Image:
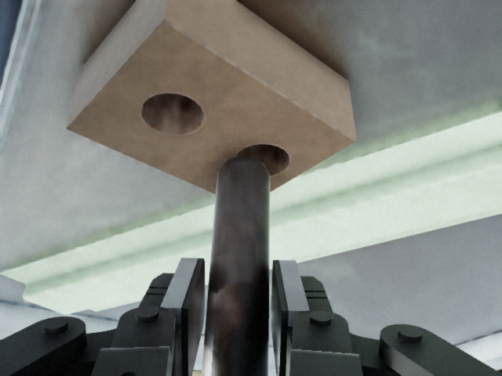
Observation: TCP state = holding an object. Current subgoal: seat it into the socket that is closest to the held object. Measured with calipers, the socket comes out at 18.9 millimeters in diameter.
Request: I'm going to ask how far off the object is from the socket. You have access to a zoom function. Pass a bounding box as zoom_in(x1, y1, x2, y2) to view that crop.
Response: zoom_in(110, 90, 390, 370)
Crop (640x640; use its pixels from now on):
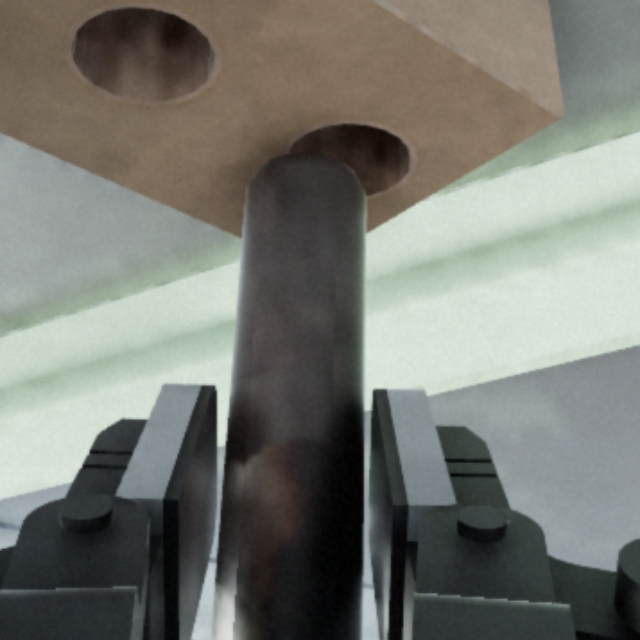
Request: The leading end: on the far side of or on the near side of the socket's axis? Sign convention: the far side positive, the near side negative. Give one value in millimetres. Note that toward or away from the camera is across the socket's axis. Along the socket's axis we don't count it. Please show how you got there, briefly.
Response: Leading end at (306, 179), socket at (348, 162)
Gap along the axis ≈ 3.4 mm
Pushed straight in, it lands at (306, 160)
Its miss has a component of 2.1 px to the near side
Scale that way ≈ 3.88 px/mm
Offset = 2.1 / 3.88 = 0.5 mm
Answer: -0.5
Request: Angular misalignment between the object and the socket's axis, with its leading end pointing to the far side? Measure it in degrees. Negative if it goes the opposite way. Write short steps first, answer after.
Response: If it were straight, the object would be seen about 55° from end-on
It's seen about 60° from end-on
Its tail end leans 60 - 55 = 5° to the far side, so its leading end points to the near side
Answer: -5
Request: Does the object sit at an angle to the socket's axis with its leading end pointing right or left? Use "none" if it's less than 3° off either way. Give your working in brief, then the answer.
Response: Leading end at (306, 179)
50 mm back along its center line: (291, 513)
If it were straight, that would be at (304, 503)
The difference has a component of 13.4 px left
At about 7.82 px/mm, that's 13.4 / 7.82 = 1.7 mm
Its tail end leans asin(1.7 / 50) = 2° that way, so its leading end points right
Answer: none
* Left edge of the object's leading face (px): (251, 177)
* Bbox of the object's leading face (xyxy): [251, 150, 360, 205]
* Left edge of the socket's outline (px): (285, 162)
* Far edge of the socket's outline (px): (347, 197)
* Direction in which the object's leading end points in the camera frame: [0.03, -0.88, 0.47]
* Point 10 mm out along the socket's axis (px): (349, 217)
